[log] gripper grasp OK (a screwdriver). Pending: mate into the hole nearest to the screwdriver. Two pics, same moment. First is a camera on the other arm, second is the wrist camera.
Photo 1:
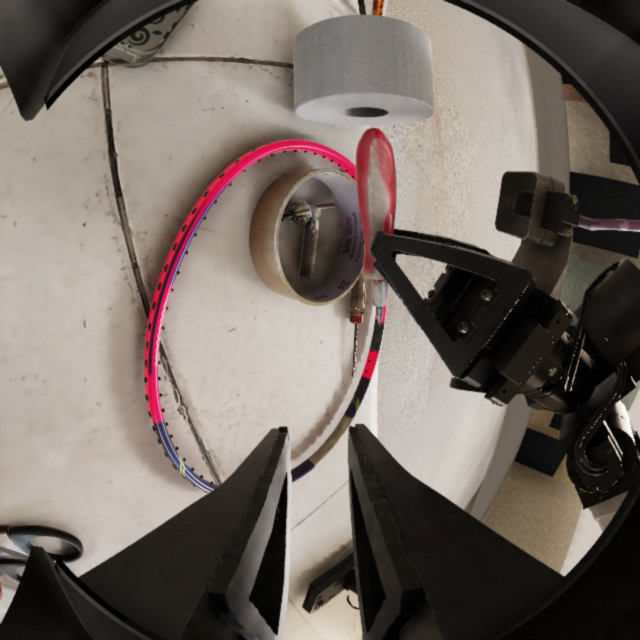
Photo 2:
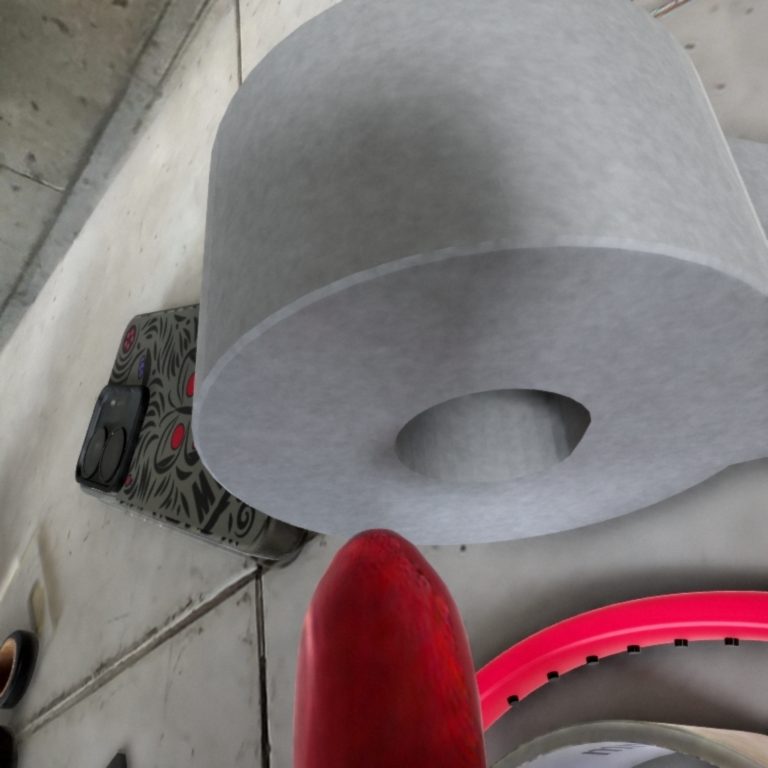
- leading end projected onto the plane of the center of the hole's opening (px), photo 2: (370, 446)
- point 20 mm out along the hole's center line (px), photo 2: (516, 590)
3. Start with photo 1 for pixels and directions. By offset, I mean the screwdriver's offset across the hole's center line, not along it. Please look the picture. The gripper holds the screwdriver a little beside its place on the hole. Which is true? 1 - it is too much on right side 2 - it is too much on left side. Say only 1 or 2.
1
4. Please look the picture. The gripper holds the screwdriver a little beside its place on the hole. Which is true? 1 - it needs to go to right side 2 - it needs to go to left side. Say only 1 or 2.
2
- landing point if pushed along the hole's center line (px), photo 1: (372, 106)
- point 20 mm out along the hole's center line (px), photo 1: (365, 146)
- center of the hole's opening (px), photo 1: (364, 112)
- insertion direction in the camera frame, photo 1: [-0.03, -0.92, -0.39]
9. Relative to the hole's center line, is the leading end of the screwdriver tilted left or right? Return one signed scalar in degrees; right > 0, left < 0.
-2.5
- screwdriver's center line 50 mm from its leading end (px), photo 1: (378, 222)
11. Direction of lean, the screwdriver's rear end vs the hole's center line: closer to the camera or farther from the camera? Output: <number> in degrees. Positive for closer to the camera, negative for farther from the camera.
-1.1
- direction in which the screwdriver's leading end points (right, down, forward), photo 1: [-0.07, -0.91, -0.40]
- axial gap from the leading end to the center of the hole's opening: 12.3 mm
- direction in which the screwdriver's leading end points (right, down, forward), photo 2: [-0.07, -0.82, 0.57]
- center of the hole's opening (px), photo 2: (493, 440)
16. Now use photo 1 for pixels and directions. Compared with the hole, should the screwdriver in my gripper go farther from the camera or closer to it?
It should go farther from the camera.
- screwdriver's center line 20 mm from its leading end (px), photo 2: (387, 708)
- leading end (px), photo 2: (375, 536)
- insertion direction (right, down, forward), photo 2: [-0.06, -0.85, 0.53]
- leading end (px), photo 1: (373, 128)
